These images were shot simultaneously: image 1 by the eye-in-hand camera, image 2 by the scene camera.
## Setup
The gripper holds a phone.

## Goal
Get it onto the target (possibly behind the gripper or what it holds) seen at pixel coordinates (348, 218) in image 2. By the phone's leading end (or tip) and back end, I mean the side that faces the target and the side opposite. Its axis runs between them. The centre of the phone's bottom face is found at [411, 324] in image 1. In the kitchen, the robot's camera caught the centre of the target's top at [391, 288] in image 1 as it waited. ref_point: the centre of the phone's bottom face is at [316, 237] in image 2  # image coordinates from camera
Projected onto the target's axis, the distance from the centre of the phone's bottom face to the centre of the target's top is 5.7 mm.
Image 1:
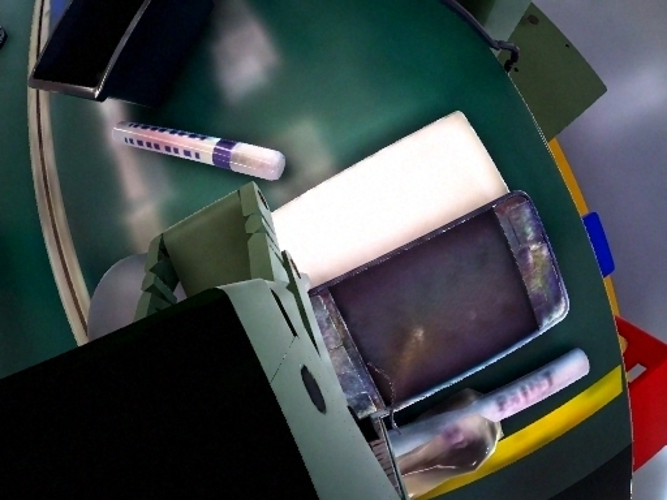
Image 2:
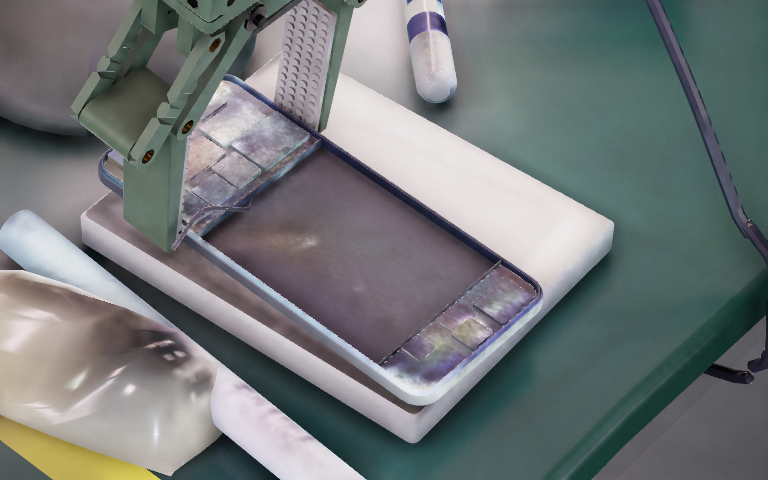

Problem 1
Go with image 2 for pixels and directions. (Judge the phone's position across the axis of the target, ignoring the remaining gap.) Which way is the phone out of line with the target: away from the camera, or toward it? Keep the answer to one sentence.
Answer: It is out of line toward the camera.

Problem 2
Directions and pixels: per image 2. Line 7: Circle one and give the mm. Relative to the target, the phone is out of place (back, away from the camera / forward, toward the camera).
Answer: Forward, toward the camera, 16.3 mm

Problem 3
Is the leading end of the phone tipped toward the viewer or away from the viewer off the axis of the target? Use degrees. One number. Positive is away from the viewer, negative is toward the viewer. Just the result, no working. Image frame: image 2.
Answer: +2

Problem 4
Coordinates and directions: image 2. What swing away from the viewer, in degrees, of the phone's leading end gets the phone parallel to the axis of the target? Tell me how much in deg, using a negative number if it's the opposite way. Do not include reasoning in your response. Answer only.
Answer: -2

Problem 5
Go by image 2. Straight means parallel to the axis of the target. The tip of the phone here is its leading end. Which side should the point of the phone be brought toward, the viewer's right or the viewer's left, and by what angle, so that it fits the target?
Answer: The viewer's right, 2°

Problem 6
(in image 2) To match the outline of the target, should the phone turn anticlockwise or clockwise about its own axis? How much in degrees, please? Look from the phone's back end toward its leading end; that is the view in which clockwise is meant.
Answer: 3 degrees anticlockwise

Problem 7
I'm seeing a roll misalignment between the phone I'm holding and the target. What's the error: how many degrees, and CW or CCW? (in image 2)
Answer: 3° CW

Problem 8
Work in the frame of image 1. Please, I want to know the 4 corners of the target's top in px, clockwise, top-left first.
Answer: [204, 254], [460, 108], [564, 314], [316, 444]

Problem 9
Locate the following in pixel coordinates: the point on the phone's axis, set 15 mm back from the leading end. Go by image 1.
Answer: [416, 331]

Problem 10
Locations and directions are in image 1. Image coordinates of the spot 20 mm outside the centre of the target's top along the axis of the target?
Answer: [393, 294]

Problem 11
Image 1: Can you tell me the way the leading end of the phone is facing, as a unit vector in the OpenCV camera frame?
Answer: [0.08, 0.00, 1.00]

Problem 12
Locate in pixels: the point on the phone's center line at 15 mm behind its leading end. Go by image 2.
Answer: [318, 210]

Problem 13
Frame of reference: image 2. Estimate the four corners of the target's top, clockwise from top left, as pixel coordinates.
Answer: [77, 215], [289, 41], [617, 221], [415, 420]

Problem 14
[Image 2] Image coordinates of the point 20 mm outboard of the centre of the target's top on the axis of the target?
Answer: [349, 181]

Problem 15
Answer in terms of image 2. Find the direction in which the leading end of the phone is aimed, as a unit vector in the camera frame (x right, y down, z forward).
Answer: [-0.06, 0.67, 0.74]

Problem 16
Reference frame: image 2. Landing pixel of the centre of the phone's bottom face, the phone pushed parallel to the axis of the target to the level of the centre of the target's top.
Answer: [316, 248]

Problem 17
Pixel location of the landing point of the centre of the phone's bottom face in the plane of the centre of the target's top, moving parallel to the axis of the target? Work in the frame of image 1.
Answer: [410, 321]

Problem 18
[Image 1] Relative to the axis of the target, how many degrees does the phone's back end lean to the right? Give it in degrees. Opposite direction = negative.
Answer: +2

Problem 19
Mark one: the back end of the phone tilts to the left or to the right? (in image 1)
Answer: right
